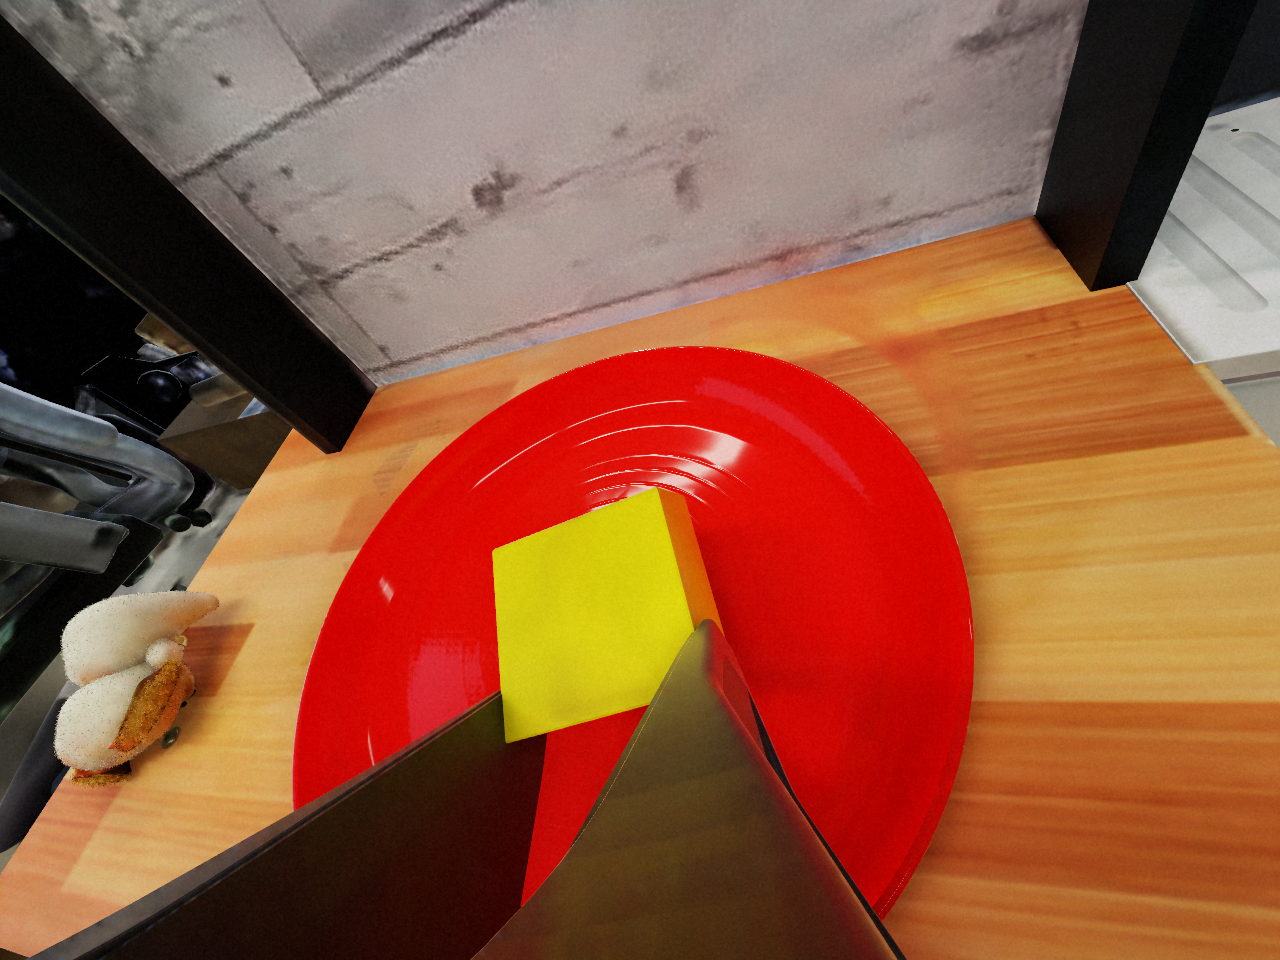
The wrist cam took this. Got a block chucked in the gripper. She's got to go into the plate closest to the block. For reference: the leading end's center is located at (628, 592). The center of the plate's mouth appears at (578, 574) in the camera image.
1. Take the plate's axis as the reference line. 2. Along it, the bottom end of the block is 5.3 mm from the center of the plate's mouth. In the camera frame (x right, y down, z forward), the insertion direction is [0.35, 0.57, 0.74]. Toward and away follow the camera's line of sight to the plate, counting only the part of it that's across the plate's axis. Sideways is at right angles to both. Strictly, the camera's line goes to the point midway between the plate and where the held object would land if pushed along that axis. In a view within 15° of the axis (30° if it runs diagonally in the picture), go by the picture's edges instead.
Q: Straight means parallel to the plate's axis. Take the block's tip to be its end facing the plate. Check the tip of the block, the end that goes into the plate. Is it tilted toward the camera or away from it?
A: Away from it
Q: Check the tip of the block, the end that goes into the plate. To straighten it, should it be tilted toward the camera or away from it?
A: Toward the camera
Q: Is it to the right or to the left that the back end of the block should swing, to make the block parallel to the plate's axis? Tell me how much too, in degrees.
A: right, 9°
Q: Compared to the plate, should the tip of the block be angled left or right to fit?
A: Left.
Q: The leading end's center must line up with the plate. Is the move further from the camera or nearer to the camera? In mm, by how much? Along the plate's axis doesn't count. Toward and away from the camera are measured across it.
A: further, 19.1 mm
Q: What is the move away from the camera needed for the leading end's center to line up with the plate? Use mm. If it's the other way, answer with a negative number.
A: 19.1
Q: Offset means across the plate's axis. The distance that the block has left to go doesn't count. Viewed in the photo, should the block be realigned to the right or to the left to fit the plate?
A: Left
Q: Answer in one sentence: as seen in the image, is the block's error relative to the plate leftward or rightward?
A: Its error is rightward.
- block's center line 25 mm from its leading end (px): (579, 567)
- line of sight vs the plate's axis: 38°
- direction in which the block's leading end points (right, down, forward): [0.38, 0.40, 0.84]
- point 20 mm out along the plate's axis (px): (542, 539)
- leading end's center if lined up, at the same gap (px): (569, 566)
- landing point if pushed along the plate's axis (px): (636, 601)
